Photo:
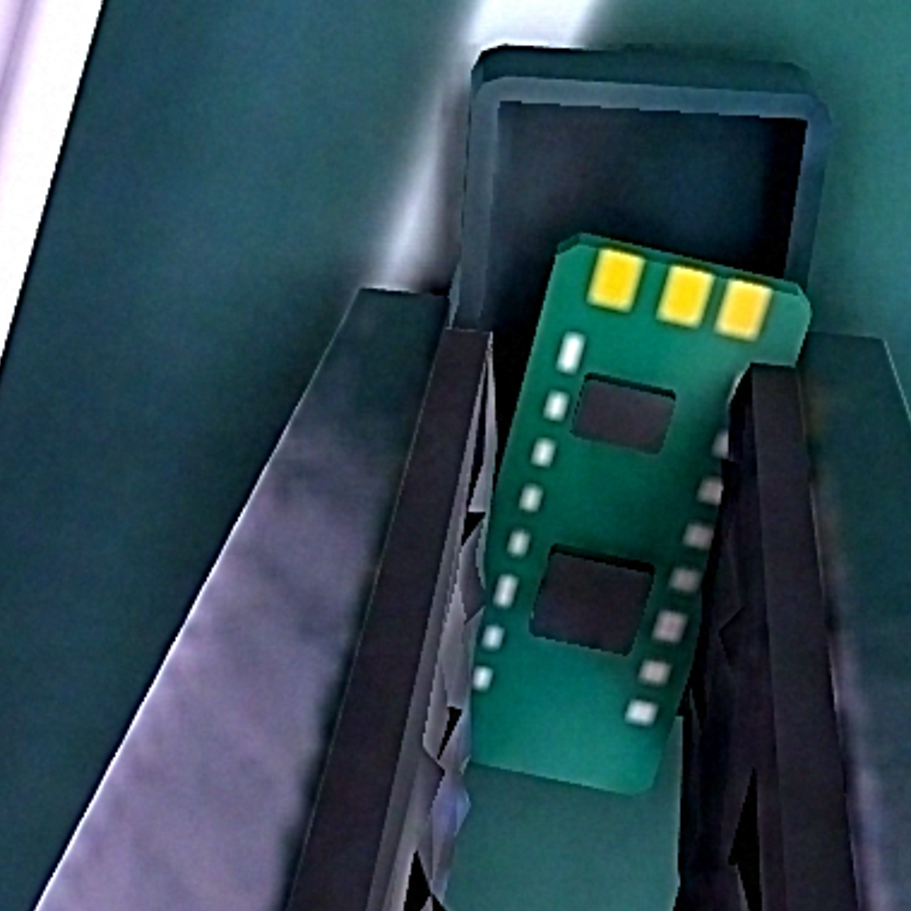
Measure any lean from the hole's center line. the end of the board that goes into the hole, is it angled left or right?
right

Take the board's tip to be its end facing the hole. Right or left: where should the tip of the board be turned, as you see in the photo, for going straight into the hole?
left

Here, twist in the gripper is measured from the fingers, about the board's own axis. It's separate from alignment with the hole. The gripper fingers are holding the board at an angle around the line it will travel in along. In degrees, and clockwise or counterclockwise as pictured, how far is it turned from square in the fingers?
8.3 degrees, clockwise

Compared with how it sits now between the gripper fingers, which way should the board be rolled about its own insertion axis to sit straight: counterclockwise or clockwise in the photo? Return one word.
counterclockwise

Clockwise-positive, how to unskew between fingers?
-8.3°

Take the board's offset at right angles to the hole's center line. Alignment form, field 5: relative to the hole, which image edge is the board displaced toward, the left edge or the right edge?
Left edge

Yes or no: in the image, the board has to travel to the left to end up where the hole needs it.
No

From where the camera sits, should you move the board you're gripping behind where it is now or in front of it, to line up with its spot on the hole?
In front
